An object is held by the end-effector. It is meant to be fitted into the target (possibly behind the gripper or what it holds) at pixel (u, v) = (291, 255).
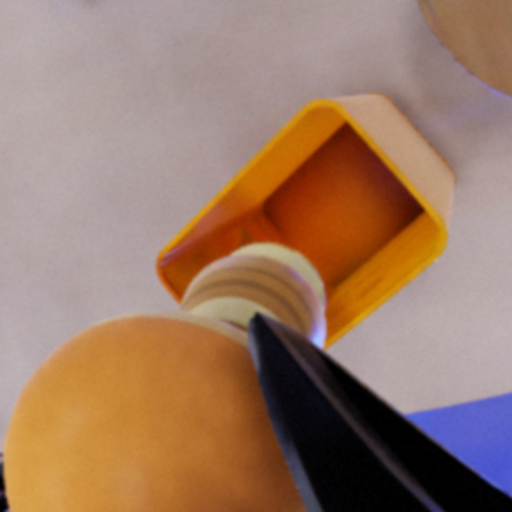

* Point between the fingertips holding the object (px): (151, 434)
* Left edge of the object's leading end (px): (211, 294)
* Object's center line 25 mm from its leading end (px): (247, 331)
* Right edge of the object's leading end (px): (325, 302)
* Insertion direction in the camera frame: [0.36, -0.14, 0.92]
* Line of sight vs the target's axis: 22 deg
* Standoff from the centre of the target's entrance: 35 mm
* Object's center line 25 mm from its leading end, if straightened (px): (233, 333)

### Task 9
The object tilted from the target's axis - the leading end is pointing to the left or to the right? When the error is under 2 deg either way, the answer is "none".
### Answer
Left

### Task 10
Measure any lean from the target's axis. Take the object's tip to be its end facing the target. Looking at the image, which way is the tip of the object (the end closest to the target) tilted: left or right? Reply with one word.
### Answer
left

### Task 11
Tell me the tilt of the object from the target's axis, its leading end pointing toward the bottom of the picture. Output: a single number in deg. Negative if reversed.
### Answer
2

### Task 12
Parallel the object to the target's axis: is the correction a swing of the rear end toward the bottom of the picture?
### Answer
Yes

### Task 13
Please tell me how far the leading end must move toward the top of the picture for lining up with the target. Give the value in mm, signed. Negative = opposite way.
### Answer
2
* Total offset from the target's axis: 4 mm
